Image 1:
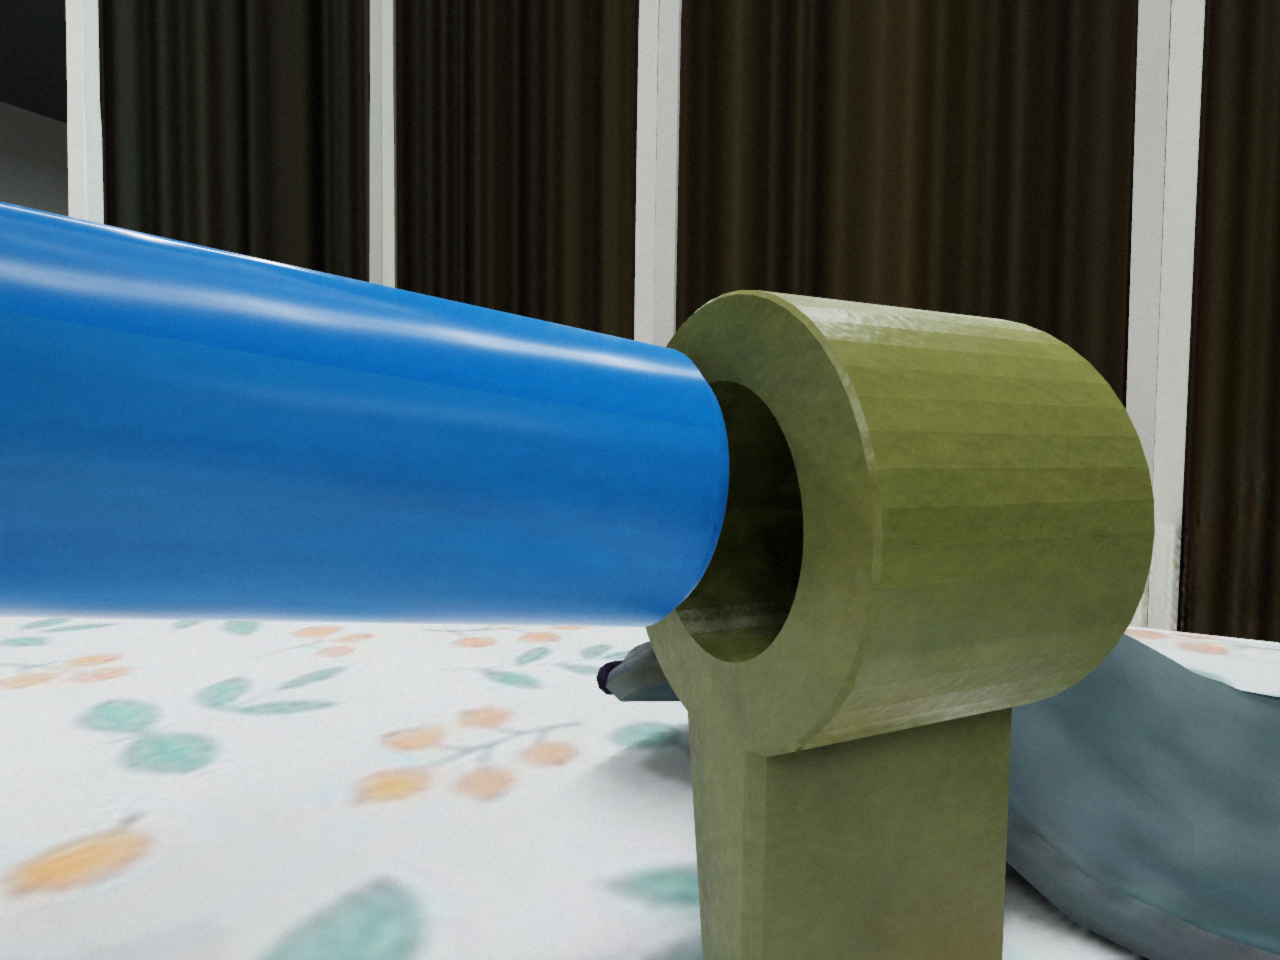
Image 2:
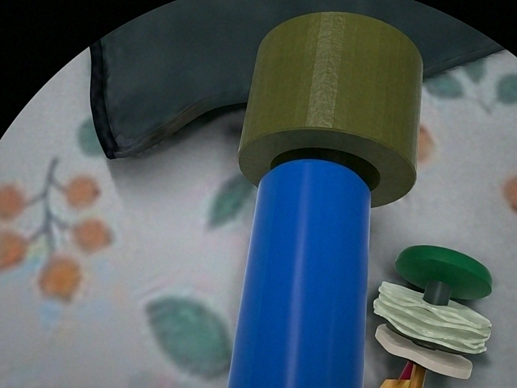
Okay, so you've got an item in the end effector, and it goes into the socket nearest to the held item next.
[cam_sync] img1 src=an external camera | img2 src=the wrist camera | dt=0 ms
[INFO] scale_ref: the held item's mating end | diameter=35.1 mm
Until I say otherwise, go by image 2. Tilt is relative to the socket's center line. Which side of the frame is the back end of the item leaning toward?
Right
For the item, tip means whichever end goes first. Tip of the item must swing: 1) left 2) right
2
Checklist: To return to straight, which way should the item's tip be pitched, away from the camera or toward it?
The tip should be pitched 6.9° toward the camera.
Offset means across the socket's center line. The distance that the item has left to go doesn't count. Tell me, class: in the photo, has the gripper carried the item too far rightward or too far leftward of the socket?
It has carried it too far leftward.
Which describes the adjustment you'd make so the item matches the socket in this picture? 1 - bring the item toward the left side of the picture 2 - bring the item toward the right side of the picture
2
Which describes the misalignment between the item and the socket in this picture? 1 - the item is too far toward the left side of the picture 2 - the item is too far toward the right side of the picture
1
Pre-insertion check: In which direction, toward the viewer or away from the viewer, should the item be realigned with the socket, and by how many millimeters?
Away from the viewer, 4 mm
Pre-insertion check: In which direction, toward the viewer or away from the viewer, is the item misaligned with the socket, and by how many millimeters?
Toward the viewer, 4 mm
